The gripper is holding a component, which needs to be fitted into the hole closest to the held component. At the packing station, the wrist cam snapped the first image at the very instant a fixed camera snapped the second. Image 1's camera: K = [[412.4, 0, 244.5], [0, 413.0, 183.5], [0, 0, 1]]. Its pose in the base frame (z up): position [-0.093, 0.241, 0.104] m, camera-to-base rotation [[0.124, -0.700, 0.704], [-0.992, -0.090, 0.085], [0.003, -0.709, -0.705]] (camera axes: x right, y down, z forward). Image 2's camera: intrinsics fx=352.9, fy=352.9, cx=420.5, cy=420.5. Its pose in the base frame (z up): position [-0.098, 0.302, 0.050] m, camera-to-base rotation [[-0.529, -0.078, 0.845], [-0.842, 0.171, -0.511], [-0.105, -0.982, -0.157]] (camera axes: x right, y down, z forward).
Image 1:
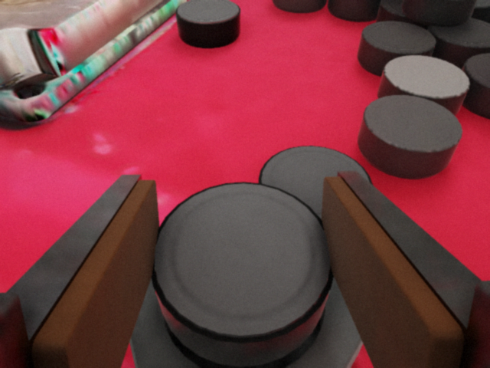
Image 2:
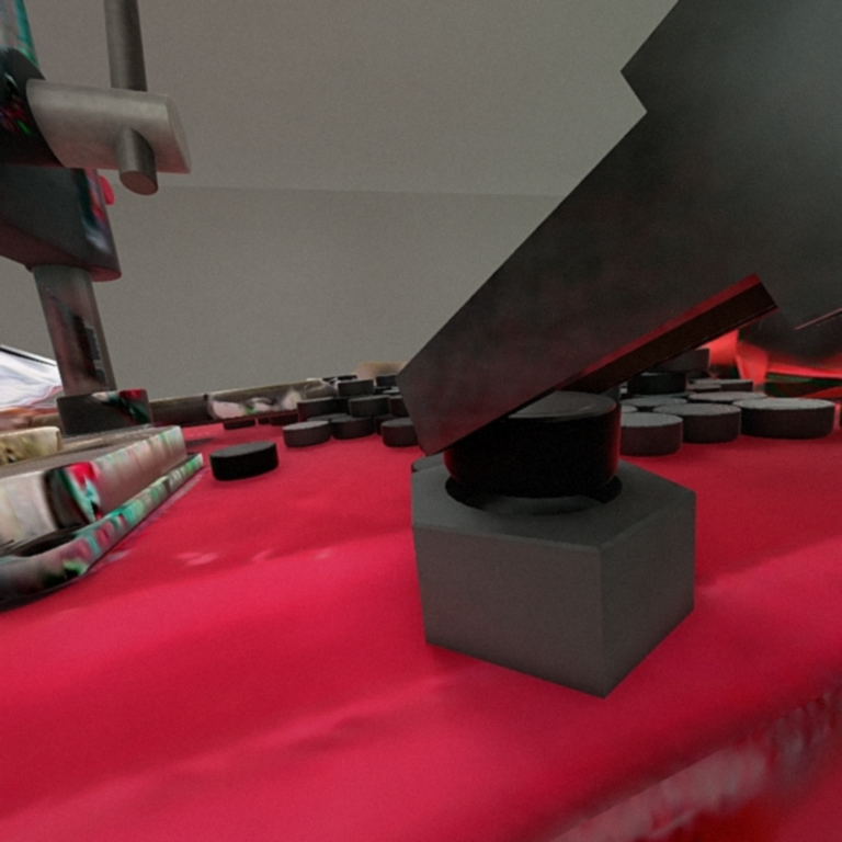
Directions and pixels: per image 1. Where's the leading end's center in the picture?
[242, 284]
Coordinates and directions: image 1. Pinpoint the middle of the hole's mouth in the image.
[243, 293]
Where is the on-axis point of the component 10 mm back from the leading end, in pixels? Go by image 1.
[242, 260]
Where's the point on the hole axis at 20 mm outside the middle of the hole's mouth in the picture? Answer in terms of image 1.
[243, 236]
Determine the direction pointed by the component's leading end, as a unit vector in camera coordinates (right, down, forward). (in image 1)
[0.00, 0.66, 0.75]
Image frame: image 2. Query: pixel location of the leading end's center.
[525, 465]
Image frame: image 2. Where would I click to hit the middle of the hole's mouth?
[527, 479]
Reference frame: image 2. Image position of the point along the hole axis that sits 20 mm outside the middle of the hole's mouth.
[521, 387]
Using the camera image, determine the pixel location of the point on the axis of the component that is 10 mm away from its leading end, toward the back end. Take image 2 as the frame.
[524, 420]
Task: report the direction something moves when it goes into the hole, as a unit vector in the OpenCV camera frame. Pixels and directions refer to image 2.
[0.10, 0.98, 0.16]
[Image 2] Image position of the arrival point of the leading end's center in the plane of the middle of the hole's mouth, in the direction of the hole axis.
[526, 480]
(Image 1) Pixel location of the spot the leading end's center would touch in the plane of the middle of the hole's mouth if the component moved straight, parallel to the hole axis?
[242, 292]
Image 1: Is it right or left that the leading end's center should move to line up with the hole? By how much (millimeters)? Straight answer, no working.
0.2 mm right
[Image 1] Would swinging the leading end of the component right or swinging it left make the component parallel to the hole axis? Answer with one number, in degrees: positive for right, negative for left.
0
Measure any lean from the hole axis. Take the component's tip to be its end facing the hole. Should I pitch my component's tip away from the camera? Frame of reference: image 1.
No.
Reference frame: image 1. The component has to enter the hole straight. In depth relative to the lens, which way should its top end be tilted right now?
Away from the lens
